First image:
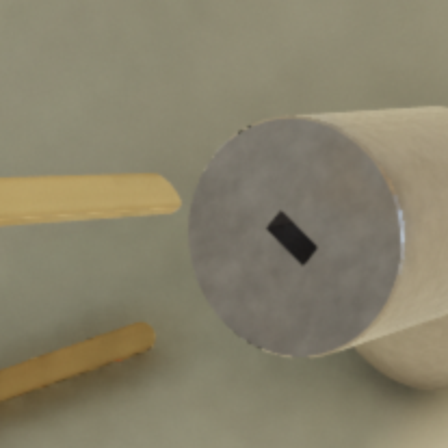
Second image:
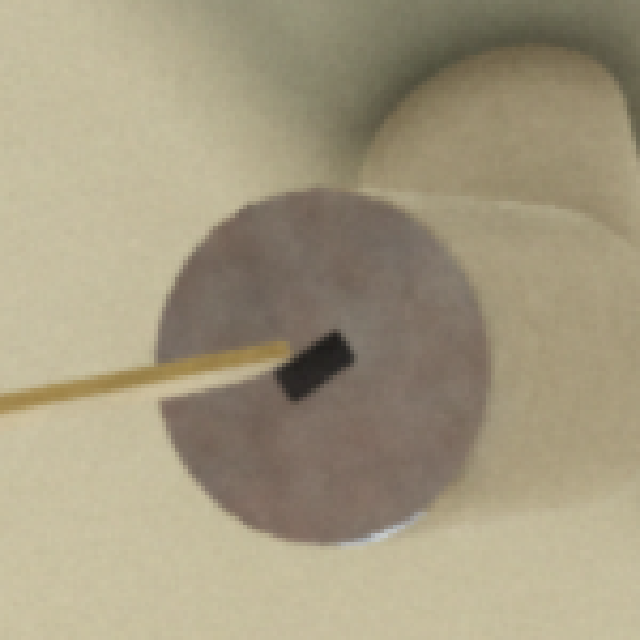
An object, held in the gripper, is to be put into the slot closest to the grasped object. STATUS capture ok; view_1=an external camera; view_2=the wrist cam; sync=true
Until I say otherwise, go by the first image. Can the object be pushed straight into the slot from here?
No. Swing the object's tail end 4.1° further from the camera, pivoting on its leading end. Twist it 8.3° anticlockwise, as seen from its tail end. Move the object 0.0073 m toward the bottom of the picture and 0.0014 m nearer to the camera. Then push it straight in.

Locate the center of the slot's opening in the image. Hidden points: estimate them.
(291, 237)

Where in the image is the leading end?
(171, 192)

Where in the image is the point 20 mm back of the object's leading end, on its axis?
(76, 197)

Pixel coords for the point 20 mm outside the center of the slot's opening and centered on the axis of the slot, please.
(208, 254)

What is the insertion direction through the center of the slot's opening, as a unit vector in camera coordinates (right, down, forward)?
[0.39, -0.08, 0.92]

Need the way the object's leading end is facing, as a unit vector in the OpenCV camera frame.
[0.33, -0.03, 0.94]

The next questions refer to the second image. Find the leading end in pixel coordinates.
(271, 359)

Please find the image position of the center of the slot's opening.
(314, 366)

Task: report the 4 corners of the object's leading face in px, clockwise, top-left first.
(241, 365), (293, 338), (301, 353), (248, 380)

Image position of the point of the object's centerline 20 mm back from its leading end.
(144, 385)

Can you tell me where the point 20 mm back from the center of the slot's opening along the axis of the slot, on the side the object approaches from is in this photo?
(197, 370)

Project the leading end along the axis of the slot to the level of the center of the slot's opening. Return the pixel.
(403, 356)

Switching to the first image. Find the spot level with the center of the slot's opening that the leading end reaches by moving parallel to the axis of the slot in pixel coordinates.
(271, 179)
